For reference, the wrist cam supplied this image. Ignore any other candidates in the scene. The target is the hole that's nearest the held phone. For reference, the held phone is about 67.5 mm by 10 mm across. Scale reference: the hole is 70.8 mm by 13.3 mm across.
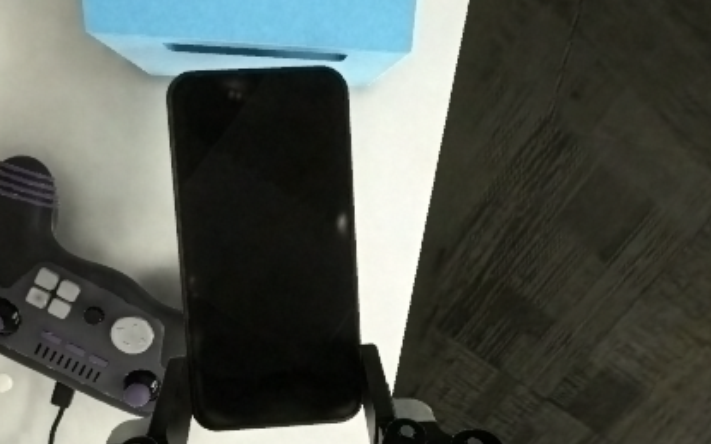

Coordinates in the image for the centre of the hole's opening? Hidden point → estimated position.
[257, 52]
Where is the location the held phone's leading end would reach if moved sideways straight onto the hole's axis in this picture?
[257, 78]
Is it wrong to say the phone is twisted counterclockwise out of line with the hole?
No
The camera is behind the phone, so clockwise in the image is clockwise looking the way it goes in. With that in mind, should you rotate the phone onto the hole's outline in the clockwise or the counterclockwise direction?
Rotate it in the clockwise direction.
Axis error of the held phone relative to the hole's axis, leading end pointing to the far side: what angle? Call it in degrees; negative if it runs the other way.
+14
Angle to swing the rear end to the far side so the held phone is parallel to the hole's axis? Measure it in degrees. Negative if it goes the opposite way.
+14
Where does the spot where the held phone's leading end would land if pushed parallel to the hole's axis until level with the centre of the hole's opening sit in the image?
[257, 45]
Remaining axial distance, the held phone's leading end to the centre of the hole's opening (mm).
9.0 mm
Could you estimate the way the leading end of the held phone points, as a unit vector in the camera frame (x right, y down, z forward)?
[-0.06, -1.00, -0.08]
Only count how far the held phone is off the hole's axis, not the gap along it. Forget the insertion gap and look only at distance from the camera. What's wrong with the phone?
Too close to the camera.
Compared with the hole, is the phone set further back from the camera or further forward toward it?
Further forward
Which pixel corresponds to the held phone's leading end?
[257, 72]
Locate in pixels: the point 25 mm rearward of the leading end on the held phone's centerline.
[261, 140]
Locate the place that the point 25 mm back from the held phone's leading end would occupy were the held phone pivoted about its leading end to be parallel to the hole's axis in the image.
[257, 143]
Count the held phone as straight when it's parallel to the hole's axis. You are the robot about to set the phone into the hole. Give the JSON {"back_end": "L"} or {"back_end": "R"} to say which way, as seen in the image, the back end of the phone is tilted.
{"back_end": "R"}
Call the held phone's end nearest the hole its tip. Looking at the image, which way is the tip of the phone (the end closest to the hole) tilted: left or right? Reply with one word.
left
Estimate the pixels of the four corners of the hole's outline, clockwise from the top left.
[160, 42], [348, 54], [343, 61], [169, 51]
